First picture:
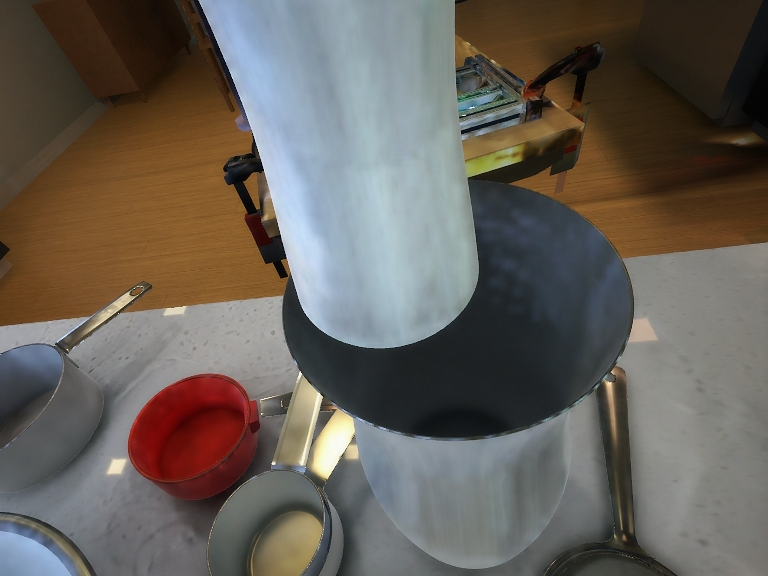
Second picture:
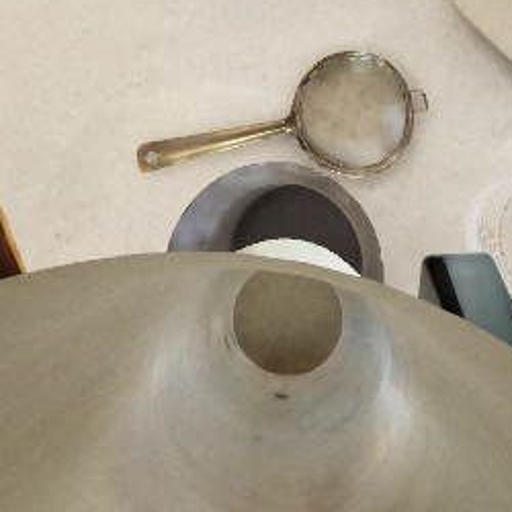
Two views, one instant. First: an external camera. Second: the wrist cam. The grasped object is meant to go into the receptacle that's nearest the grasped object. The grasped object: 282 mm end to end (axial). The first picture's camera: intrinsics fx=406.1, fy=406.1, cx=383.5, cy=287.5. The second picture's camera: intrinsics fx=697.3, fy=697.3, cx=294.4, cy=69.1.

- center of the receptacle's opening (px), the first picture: [442, 276]
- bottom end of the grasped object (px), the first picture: [386, 272]
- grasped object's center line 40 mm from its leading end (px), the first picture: [354, 116]
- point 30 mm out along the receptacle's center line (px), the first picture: [431, 166]
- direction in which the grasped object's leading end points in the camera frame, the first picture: [0.13, 0.59, 0.79]
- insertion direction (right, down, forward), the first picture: [0.17, 0.66, 0.73]
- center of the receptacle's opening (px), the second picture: [273, 274]
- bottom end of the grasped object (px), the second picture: [289, 309]
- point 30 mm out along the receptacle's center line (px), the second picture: [264, 282]
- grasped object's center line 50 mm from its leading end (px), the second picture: [289, 318]
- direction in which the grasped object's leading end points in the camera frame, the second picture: [-0.01, 0.28, 0.96]
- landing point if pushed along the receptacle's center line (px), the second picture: [290, 308]
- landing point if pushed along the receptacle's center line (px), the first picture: [389, 283]
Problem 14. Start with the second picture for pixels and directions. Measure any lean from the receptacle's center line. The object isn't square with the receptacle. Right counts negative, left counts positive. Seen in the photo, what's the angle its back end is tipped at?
-4°
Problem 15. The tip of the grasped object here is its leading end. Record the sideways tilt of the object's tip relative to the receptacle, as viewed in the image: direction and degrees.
Left, 4°
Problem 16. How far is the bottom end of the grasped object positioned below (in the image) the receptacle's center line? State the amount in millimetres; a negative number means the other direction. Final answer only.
11.4
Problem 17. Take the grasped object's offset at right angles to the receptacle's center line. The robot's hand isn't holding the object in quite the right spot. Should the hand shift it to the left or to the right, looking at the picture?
It should shift it to the left.
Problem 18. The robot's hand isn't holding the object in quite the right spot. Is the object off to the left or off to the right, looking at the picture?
It's off to the right.
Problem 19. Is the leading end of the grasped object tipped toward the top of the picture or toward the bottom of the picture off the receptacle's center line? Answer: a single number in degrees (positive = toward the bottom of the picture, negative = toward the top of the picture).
4
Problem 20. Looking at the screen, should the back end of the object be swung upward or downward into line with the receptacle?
downward
